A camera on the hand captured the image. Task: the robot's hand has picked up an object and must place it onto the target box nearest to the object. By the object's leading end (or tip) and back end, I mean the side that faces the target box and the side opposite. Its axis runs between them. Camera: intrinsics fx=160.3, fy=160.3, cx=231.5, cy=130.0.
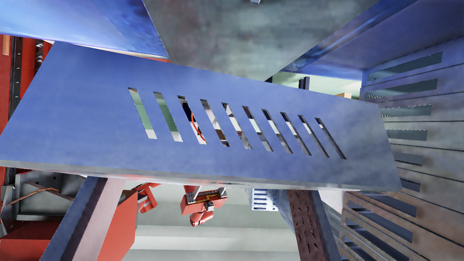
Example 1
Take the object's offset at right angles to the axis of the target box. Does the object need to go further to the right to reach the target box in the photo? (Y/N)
Y

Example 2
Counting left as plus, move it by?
-6.6 mm

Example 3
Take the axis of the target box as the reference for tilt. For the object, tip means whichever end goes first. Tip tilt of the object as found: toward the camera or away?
As found, the tip is tilted 21° away from the camera.

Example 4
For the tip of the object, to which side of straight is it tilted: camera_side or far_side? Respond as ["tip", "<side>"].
["tip", "far_side"]
